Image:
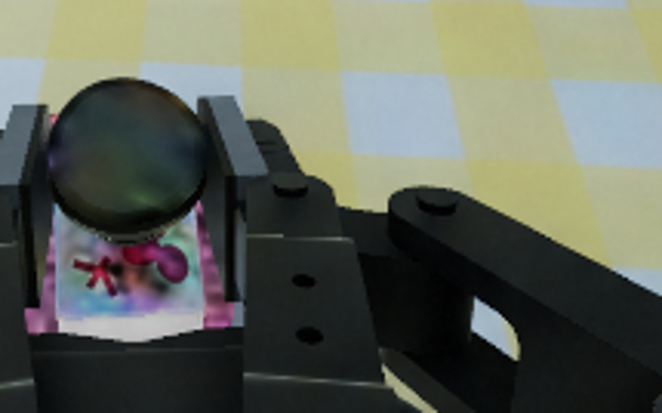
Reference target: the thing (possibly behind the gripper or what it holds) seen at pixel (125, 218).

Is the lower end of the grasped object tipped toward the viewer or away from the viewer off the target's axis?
Away
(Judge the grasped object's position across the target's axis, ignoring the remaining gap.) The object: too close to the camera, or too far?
Too far
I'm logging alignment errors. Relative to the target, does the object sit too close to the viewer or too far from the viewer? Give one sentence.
It sits too far from the viewer.
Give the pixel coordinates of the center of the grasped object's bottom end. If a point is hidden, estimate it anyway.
(125, 198)
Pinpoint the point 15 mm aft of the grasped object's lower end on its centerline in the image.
(124, 172)
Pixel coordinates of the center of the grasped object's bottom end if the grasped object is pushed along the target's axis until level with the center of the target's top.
(125, 210)
